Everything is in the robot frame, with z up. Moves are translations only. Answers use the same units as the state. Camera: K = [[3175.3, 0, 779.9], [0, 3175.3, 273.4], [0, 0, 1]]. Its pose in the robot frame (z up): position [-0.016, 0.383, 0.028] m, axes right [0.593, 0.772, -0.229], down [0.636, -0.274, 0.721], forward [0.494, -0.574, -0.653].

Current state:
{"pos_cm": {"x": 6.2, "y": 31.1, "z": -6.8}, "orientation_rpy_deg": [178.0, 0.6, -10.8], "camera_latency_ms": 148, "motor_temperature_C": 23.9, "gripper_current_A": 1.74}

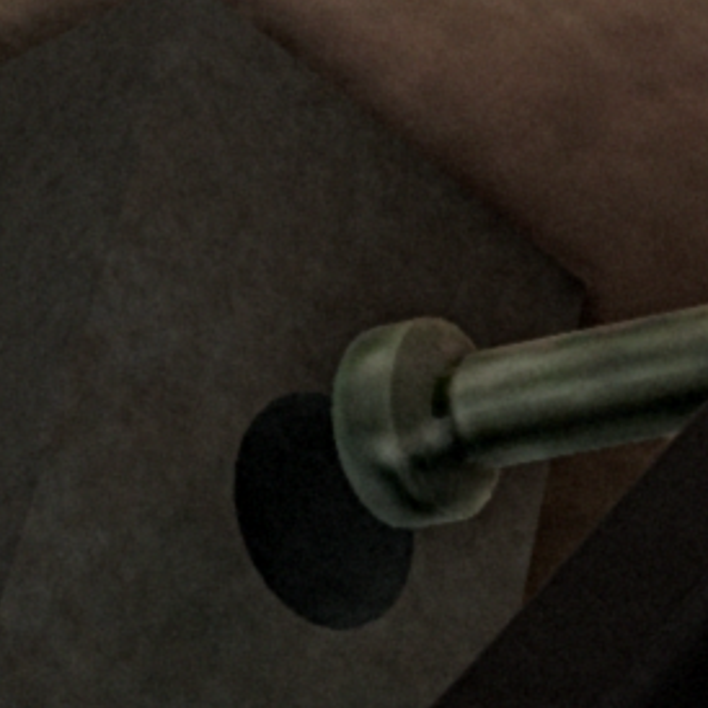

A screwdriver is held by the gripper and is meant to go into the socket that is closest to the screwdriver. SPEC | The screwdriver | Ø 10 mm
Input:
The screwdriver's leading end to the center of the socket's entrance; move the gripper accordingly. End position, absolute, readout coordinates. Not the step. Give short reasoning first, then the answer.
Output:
Now at {"x": 6.2, "y": 31.1, "z": -6.8}
Move by {"x": 0.5, "y": -1.0, "z": -0.2}
x: 6.2 + 0.5 = 6.7
y: 31.1 - 1.0 = 30.1
z: -6.8 - 0.2 = -7.0
Answer: {"x": 6.7, "y": 30.1, "z": -7.0}
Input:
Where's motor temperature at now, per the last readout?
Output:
23.9 C
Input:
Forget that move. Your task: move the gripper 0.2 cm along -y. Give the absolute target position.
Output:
{"x": 6.2, "y": 30.9, "z": -6.8}
